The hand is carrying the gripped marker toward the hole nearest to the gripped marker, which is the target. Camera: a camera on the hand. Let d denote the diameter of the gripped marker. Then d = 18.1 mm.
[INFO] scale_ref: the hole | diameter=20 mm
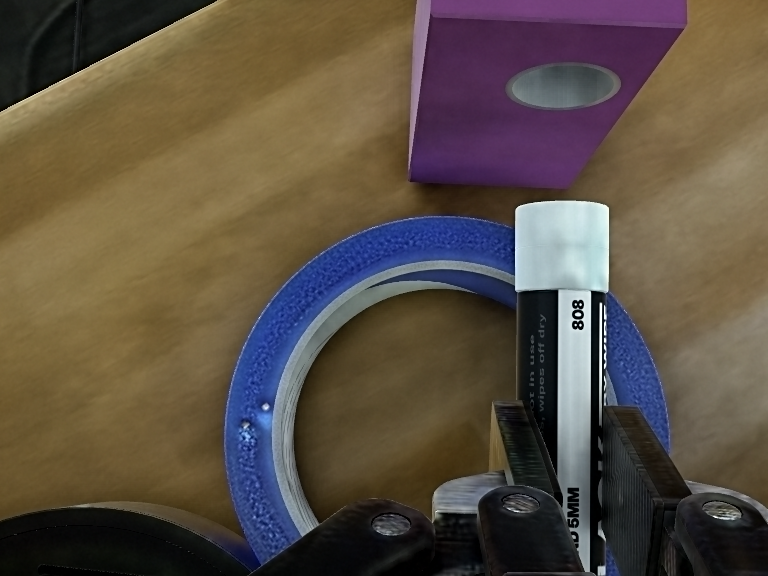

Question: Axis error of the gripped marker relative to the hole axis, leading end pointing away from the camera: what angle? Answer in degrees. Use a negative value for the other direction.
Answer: -7
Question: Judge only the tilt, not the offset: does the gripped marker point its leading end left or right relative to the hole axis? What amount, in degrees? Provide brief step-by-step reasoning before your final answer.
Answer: Leading end at [561, 208]
50 mm back along its center line: [560, 463]
If it were straight, that would be at [561, 465]
The difference has a component of 1.2 px left
At about 5.36 px/mm, that's 1.2 / 5.36 = 0.2 mm
Its tail end leans asin(0.2 / 50) = 0° that way
Answer: 0°
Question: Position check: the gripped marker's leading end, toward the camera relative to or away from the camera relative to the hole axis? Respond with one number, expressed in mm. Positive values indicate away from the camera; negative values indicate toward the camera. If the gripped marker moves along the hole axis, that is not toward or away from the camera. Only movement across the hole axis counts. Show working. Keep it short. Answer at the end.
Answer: Leading end at [561, 208], hole at [562, 87]
Gap along the axis ≈ 24.5 mm
Pushed straight in, it lands at [561, 92]
Its miss has a component of 4.8 px away from the camera
Scale that way ≈ 2.06 px/mm
Offset = 4.8 / 2.06 = 2.3 mm
Answer: 2.3
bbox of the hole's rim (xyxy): [512, 65, 613, 107]
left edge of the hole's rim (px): [512, 90]
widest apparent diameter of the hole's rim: 102 px
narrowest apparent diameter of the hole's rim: 42 px
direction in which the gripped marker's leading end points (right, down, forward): [0.02, -1.00, 0.07]
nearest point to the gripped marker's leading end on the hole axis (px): [562, 204]
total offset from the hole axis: 2.3 mm
